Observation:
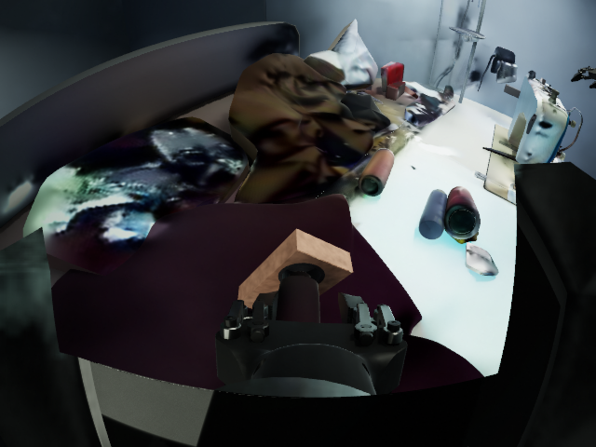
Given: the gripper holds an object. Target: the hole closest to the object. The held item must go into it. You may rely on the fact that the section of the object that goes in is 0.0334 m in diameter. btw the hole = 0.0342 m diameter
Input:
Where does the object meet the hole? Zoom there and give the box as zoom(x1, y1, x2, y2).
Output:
zoom(230, 220, 350, 340)
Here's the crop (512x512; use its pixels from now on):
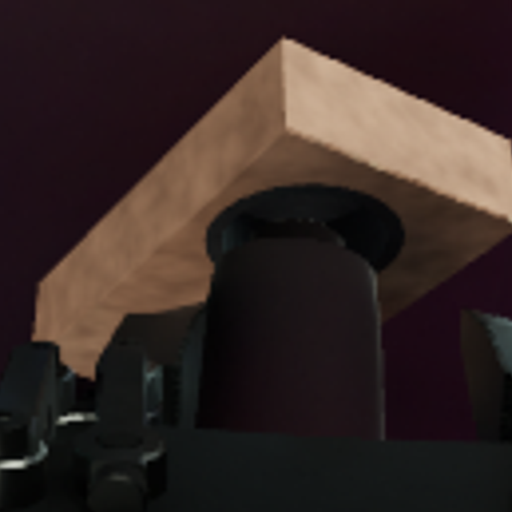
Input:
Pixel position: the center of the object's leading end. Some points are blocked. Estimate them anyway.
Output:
(296,239)
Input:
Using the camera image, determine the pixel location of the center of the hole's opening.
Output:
(304,242)
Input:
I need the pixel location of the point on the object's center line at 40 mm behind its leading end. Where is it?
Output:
(287,423)
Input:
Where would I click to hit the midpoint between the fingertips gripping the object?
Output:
(338,320)
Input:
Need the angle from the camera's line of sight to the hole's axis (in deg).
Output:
57°
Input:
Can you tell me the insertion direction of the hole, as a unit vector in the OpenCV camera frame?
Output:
[-0.03, -0.71, 0.70]
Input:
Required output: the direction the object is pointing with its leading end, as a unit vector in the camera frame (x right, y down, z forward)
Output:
[0.05, -0.75, 0.65]
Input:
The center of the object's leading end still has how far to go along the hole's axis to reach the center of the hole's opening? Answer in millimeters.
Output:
3.0 mm
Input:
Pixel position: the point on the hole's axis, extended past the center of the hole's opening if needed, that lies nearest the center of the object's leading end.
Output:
(305,254)
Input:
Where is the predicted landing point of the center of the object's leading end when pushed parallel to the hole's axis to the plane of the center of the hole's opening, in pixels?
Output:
(295,226)
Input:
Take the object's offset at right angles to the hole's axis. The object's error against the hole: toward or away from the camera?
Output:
Toward
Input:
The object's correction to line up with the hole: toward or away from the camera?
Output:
Away
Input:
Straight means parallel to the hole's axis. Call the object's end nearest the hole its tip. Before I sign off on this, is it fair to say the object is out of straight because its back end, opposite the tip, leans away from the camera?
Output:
Yes
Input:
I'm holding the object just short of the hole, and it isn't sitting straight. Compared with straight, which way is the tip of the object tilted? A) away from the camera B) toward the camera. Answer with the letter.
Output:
B
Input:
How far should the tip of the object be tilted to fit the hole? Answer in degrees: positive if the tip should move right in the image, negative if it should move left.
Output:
-4°
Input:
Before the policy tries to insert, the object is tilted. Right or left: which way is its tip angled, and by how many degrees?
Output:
Right, 4 degrees
